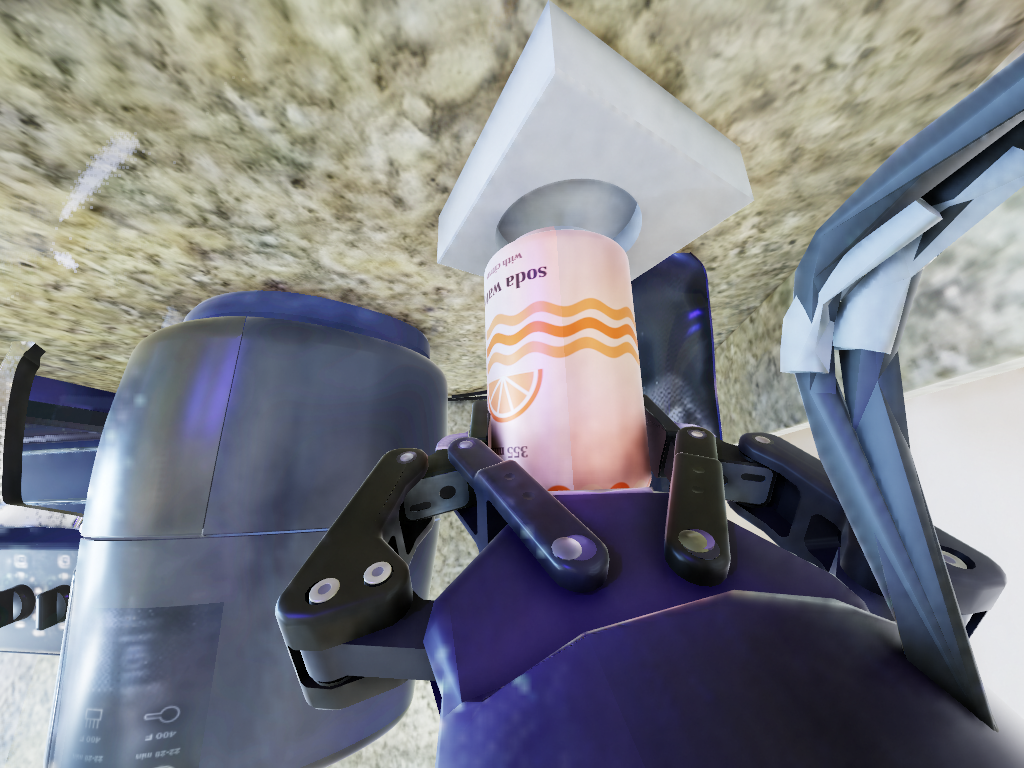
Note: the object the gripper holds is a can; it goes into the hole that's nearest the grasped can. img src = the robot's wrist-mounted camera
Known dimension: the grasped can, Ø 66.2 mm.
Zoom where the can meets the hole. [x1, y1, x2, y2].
[290, 100, 760, 570]
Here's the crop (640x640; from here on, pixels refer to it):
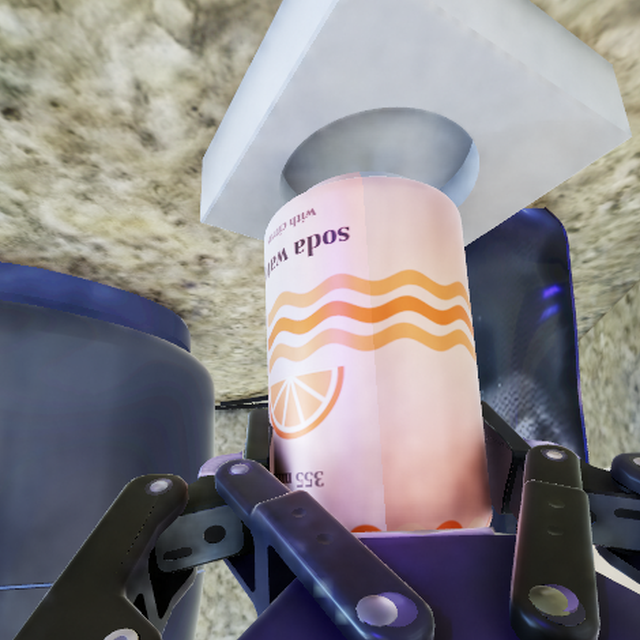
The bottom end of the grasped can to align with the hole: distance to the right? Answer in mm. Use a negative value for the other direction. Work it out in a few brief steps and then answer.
Leading end at [358, 210], hole at [376, 188]
Gap along the axis ≈ 12.6 mm
Pushed straight in, it lands at [356, 180]
Its miss has a component of 19.5 px to the left
Scale that way ≈ 2.82 px/mm
Offset = 19.5 / 2.82 = 6.9 mm
=> +6.9
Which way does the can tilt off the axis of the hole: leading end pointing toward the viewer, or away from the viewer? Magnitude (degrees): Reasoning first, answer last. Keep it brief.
Leading end at [358, 210]
50 mm back along its center line: [367, 350]
If it were straight, that would be at [368, 344]
The difference has a component of 6.6 px away from the viewer
At about 1.13 px/mm, that's 6.6 / 1.13 = 5.8 mm
Its rear end leans asin(5.8 / 50) = 7° that way, so its leading end points toward the viewer
=> 7° toward
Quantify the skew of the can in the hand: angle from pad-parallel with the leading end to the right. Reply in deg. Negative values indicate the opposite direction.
0
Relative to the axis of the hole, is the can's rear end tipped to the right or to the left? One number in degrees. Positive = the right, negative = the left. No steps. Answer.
0
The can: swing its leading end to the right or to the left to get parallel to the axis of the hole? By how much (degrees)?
0°
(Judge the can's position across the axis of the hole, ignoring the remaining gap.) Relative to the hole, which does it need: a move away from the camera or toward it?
away
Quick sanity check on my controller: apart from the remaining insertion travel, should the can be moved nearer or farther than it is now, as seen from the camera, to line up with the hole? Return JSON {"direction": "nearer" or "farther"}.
{"direction": "farther"}
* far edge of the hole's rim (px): [379, 243]
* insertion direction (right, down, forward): [-0.03, -0.96, 0.30]
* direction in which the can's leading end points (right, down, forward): [-0.04, -0.98, 0.18]
